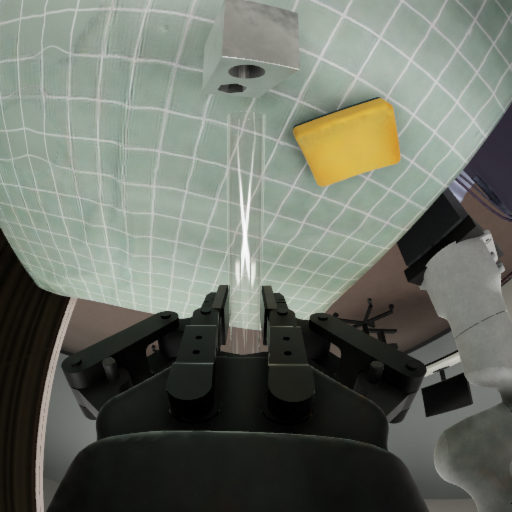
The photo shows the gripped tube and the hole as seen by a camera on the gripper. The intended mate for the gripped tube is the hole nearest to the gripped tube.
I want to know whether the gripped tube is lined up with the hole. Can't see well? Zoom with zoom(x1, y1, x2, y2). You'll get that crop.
zoom(140, 20, 360, 240)
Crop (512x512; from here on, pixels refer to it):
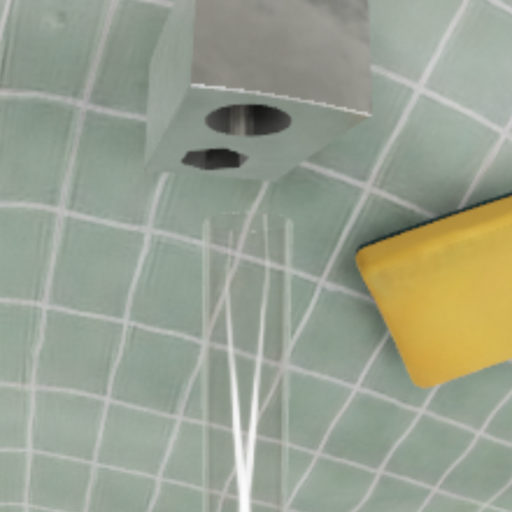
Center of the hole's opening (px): (248, 121)
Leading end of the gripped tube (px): (248, 221)
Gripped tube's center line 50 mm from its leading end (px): (245, 435)
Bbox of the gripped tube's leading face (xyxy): [204, 210, 292, 230]
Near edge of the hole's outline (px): (248, 104)
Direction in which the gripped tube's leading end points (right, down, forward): [0.02, -0.94, -0.33]
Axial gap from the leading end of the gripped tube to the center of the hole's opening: 28.5 mm
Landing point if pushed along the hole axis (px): (250, 111)
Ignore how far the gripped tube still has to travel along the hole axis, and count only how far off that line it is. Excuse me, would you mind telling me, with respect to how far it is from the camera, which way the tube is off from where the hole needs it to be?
Too near the camera
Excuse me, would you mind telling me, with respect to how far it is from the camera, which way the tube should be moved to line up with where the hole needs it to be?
Farther from the camera
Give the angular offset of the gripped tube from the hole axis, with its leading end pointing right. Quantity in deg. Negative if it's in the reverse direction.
0
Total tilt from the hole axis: 1°
